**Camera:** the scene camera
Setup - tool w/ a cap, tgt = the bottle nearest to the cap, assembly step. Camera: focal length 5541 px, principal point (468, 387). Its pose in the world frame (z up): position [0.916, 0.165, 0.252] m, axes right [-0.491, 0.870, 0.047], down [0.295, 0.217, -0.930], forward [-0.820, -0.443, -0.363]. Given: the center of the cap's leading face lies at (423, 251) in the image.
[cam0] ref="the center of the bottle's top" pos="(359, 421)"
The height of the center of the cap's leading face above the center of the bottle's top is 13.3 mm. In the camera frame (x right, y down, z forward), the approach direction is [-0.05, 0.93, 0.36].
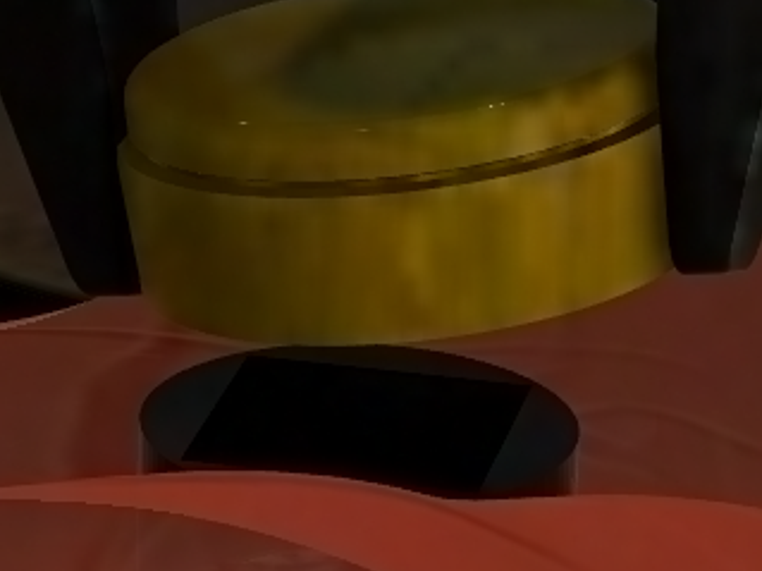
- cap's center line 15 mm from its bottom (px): (398, 44)
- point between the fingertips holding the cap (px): (444, 281)
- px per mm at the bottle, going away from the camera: 5.2
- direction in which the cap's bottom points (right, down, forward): [0.11, 0.94, 0.32]
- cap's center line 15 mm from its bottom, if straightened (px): (432, 46)
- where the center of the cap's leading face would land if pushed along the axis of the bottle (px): (414, 428)

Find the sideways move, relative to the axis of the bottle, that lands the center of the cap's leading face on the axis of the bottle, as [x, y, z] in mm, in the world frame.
[1.0, -3.9, 0.0]

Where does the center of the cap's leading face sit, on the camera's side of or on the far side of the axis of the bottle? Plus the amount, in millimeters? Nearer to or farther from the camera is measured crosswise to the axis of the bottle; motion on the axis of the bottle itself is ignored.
camera's side, 1 mm

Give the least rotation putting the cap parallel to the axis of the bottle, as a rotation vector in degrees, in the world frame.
[-9, -2, 0]

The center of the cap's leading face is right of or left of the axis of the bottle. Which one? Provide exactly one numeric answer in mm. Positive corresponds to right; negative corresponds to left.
4

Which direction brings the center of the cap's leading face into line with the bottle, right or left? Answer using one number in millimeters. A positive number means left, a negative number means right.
4

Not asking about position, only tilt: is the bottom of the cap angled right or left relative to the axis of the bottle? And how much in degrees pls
right, 9.0°

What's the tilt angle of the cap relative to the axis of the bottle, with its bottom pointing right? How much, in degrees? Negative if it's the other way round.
9.0

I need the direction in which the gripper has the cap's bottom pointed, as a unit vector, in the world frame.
[-0.04, 0.16, -0.99]

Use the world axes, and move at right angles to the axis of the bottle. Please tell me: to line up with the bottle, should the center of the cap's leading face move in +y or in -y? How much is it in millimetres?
-y, 4 mm

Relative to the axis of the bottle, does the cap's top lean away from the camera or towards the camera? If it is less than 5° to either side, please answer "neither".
neither

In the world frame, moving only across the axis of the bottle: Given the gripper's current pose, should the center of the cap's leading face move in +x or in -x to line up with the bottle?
+x
